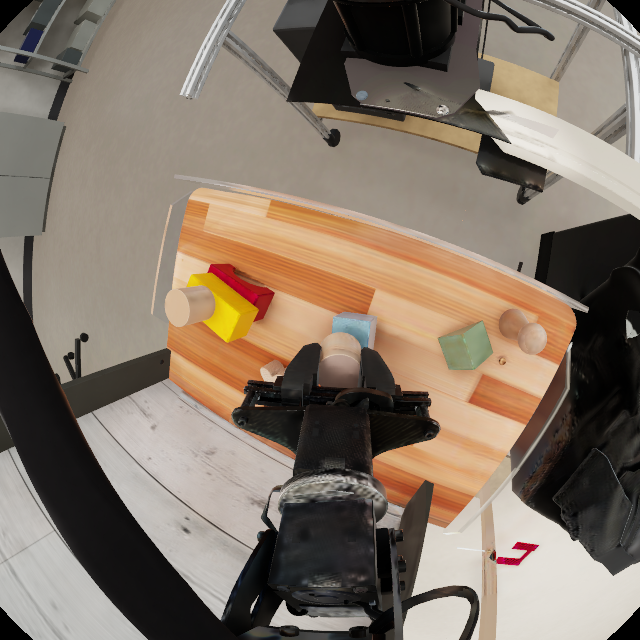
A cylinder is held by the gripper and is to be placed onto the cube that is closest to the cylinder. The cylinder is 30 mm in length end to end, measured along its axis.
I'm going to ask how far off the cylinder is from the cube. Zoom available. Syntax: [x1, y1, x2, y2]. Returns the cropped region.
[300, 290, 400, 390]
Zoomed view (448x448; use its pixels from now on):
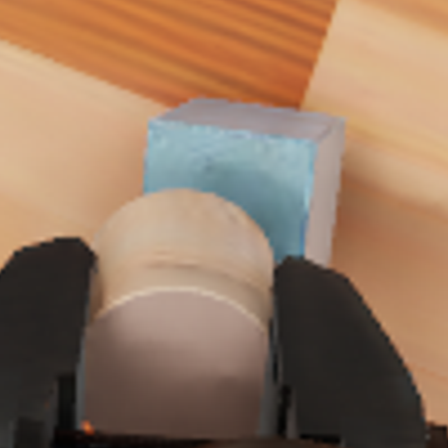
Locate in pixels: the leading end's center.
(180, 272)
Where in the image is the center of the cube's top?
(221, 218)
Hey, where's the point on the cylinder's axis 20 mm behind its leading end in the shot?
(177, 340)
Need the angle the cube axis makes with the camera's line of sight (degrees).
21°
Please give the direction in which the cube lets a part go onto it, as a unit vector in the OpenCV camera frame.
[0.36, -0.17, 0.92]
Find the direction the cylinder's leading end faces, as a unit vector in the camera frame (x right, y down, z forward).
[0.08, -0.39, 0.92]
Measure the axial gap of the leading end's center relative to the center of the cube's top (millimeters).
19.4 mm
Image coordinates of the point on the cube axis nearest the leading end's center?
(188, 247)
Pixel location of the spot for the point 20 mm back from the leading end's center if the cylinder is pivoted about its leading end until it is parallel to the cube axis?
(139, 310)
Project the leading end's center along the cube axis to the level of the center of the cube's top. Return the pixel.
(214, 241)
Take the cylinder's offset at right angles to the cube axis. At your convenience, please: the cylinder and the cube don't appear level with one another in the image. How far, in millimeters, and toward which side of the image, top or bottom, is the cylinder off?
Toward the bottom, 4.1 mm
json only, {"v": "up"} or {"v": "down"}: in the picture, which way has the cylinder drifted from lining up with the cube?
{"v": "down"}
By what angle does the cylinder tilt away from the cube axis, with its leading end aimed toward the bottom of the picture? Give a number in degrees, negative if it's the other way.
-12
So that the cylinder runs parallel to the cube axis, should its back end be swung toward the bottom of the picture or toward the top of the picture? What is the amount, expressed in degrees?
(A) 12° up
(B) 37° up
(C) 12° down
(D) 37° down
A
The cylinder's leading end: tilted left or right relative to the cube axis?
left
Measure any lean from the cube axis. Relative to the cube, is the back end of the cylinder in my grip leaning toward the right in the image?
Yes
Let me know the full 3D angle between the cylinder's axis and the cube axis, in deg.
20°
